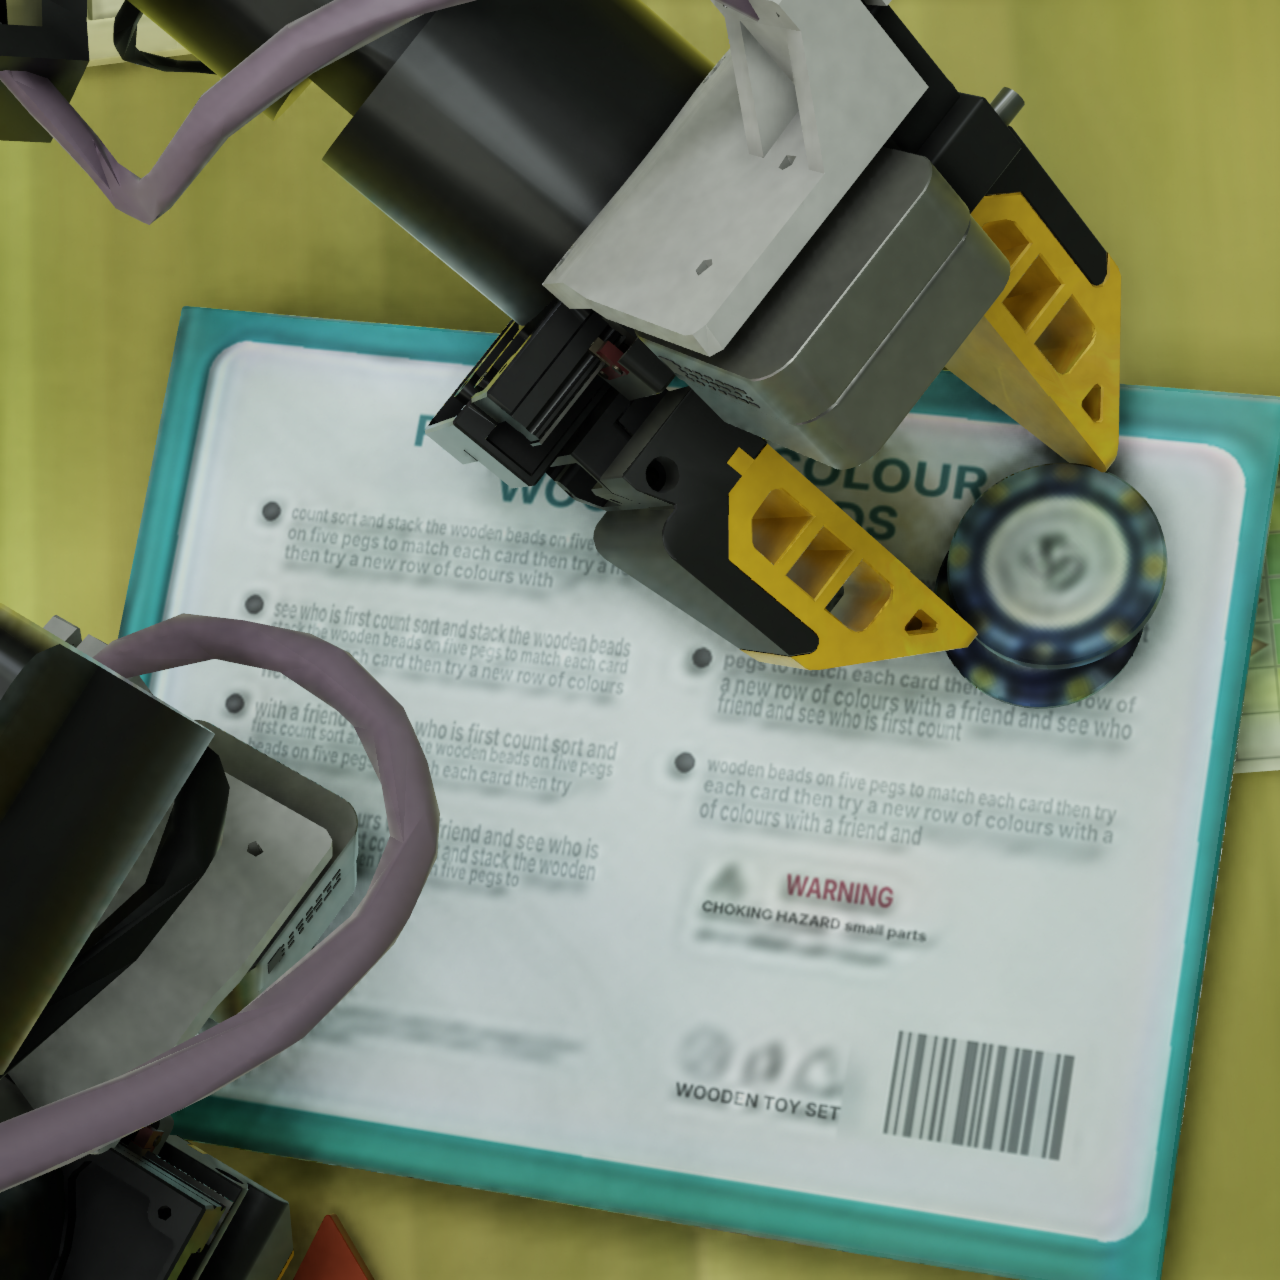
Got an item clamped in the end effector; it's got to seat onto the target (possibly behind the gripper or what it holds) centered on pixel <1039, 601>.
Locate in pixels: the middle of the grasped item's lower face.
(1057, 568)
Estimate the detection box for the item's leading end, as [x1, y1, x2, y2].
[949, 469, 1167, 670]
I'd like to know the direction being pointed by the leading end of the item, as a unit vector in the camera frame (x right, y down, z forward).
[0.28, 0.35, 0.89]
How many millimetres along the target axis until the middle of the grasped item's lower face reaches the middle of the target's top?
Unclear when looking along the axis: roughly 0 to 22 mm. A look from the side would help.
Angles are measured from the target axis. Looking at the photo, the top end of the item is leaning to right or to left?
left
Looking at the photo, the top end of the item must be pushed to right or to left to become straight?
right
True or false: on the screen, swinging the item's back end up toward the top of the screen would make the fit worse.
True
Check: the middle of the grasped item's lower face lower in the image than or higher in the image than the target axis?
higher
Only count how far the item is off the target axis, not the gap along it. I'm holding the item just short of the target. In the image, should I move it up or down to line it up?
down
